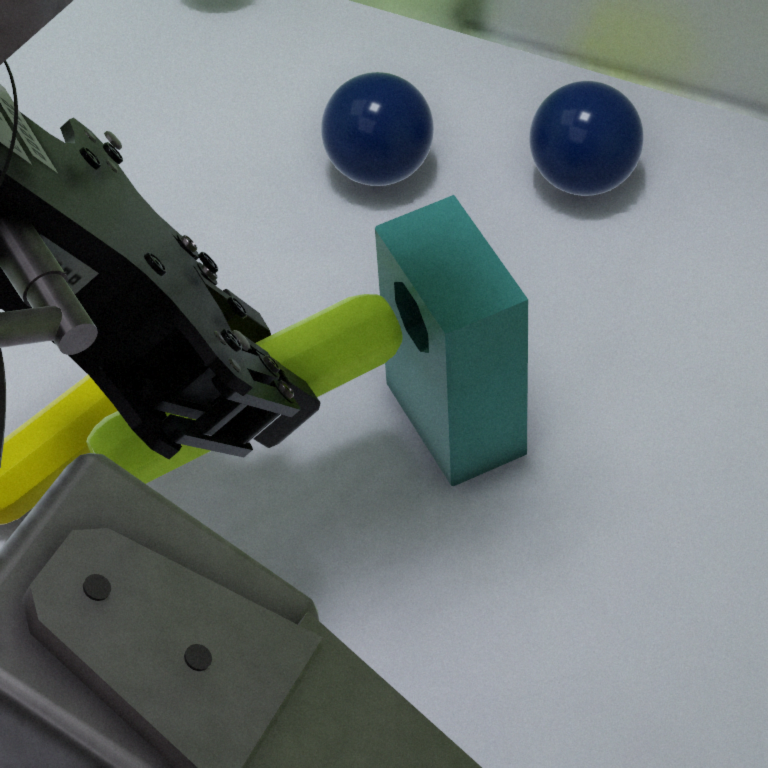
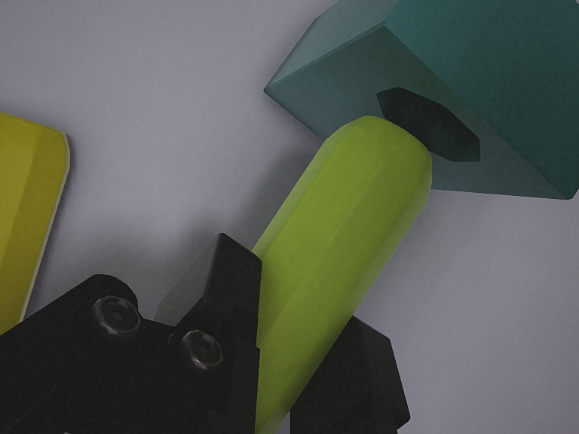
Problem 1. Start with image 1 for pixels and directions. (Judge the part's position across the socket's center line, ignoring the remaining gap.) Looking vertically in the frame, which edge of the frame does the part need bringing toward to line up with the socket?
The bottom edge
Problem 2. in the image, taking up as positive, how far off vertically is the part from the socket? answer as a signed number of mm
+2 mm
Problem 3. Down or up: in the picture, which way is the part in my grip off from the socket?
up
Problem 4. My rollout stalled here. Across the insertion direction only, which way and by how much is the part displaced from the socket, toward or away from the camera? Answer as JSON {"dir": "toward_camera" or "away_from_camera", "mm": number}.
{"dir": "away_from_camera", "mm": 3}
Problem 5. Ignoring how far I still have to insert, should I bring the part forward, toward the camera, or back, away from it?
I should bring it forward.
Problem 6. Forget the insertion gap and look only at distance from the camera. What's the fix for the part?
Move it toward the camera.
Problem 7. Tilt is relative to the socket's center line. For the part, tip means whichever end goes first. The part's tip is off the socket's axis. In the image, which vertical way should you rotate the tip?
Down
